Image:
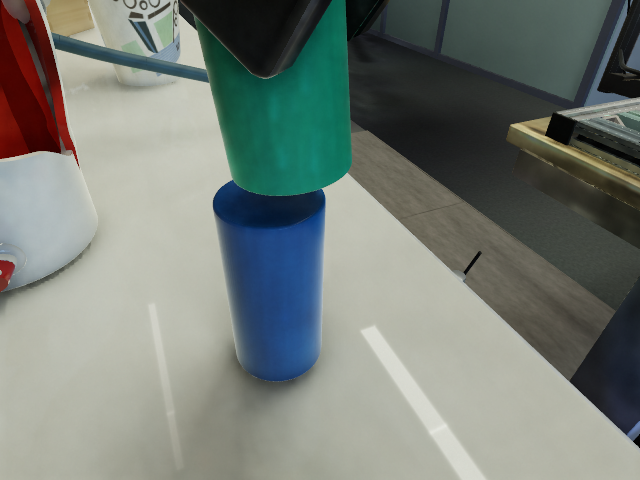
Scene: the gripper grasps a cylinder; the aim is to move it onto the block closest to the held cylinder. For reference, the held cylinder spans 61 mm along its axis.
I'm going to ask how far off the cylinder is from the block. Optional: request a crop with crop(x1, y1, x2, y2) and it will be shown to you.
crop(100, 0, 410, 310)
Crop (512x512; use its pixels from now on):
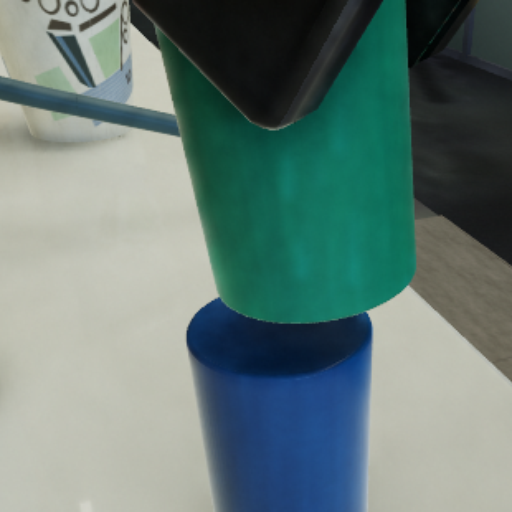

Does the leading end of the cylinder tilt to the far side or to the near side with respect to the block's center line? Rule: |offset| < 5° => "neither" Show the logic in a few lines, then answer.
If it were straight, the cylinder would be seen about 63° from end-on
It's seen about 64° from end-on
Its back end leans 64 - 63 = 1° to the far side, so its leading end points to the near side
=> neither

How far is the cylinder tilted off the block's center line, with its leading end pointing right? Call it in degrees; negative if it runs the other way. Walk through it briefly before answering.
Leading end at [316, 274]
20 mm back along its center line: [297, 137]
If it were straight, that would be at [313, 136]
The difference has a component of 15.2 px left
At about 7.62 px/mm, that's 15.2 / 7.62 = 2.0 mm
Its back end leans asin(2.0 / 20) = 6° that way, so its leading end points right
=> 6

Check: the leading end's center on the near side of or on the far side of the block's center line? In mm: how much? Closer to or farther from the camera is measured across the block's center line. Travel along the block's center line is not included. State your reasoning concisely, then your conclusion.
Leading end at [316, 274], block at [280, 324]
Gap along the axis ≈ 9.8 mm
Pushed straight on, it lands at [318, 331]
Its miss has a component of 8.4 px to the near side
Scale that way ≈ 3.27 px/mm
Offset = 8.4 / 3.27 = 2.6 mm
=> near side, 2.6 mm

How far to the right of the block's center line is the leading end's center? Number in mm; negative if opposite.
6.0

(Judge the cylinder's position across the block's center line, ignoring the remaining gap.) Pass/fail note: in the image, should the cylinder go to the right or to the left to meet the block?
To the left
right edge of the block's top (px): [373, 320]
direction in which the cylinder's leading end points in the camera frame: [0.08, 0.80, 0.59]
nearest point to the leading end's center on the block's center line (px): [276, 268]
